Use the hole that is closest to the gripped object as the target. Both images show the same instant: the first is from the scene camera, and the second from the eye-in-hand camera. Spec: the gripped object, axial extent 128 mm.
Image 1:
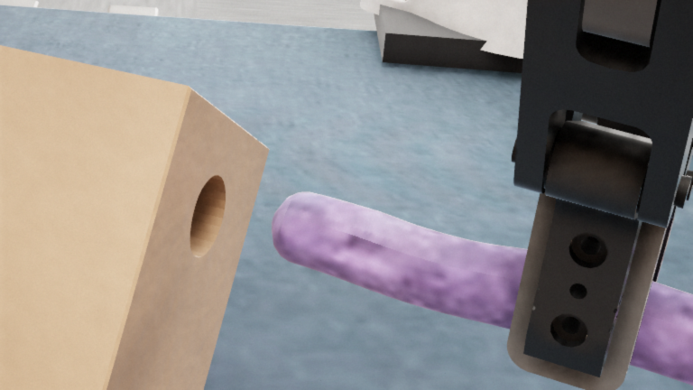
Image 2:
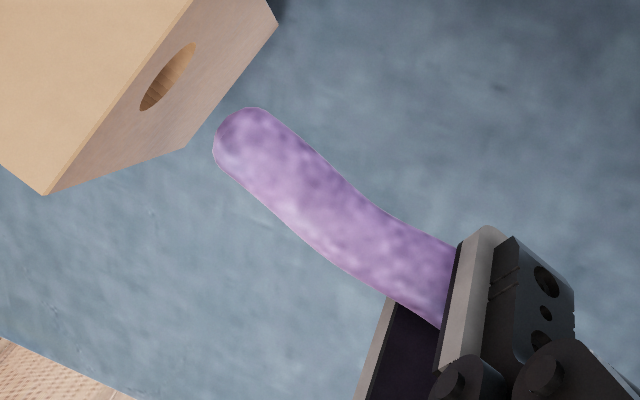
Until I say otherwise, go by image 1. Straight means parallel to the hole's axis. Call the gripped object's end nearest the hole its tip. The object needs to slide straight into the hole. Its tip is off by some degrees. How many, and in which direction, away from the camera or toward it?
2 degrees, away from the camera.

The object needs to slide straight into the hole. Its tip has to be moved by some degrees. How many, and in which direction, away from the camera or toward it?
2 degrees, toward the camera.

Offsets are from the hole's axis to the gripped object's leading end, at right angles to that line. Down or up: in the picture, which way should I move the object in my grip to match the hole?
down

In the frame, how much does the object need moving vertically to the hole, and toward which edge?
2.8 mm, toward the bottom edge
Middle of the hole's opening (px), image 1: (208, 216)
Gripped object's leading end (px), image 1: (276, 218)
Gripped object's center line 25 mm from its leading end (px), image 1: (391, 255)
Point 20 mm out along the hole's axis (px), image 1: (299, 238)
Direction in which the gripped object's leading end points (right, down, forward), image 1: [-0.91, -0.28, 0.29]
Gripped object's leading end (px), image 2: (222, 121)
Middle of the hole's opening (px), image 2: (168, 77)
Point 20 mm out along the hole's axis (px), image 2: (247, 140)
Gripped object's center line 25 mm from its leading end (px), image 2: (318, 201)
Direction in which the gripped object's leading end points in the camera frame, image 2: [-0.76, -0.63, -0.18]
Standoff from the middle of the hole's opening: 14.1 mm
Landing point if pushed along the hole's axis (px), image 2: (165, 75)
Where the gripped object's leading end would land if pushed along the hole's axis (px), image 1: (212, 203)

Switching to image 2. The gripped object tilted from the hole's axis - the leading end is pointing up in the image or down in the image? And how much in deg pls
Up, 1°
